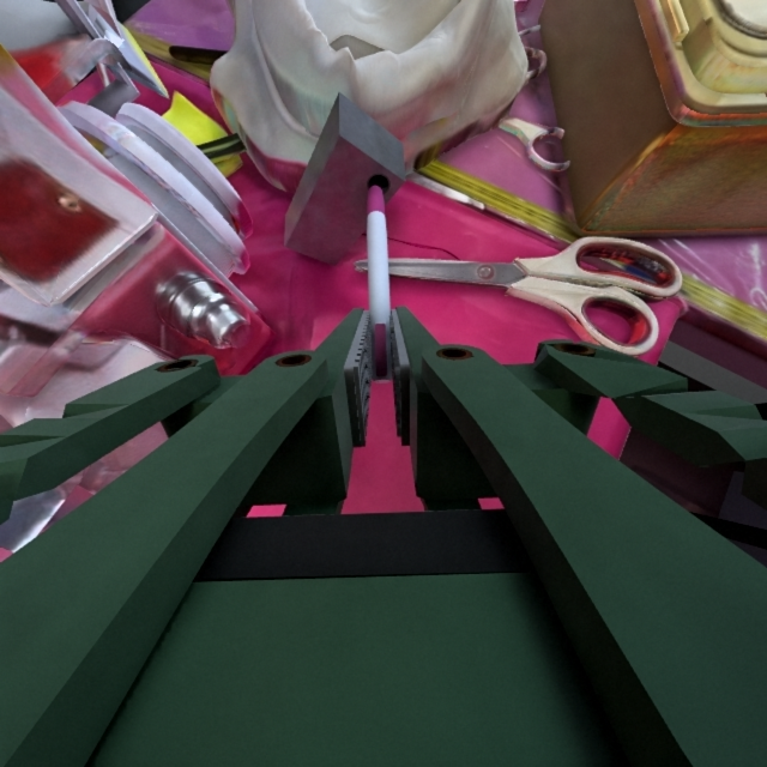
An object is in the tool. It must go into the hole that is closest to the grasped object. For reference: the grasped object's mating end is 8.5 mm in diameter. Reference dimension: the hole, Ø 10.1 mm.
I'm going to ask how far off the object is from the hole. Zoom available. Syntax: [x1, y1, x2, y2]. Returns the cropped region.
[310, 140, 430, 260]
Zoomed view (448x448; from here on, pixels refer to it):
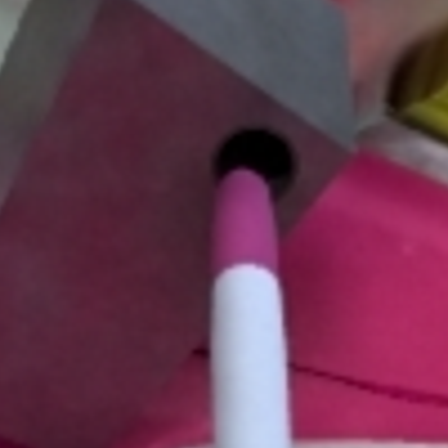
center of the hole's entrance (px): (254, 167)
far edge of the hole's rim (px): (256, 202)
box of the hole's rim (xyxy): [216, 129, 293, 202]
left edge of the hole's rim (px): (216, 169)
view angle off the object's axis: 41°
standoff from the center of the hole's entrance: 2.7 mm
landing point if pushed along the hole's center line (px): (241, 166)
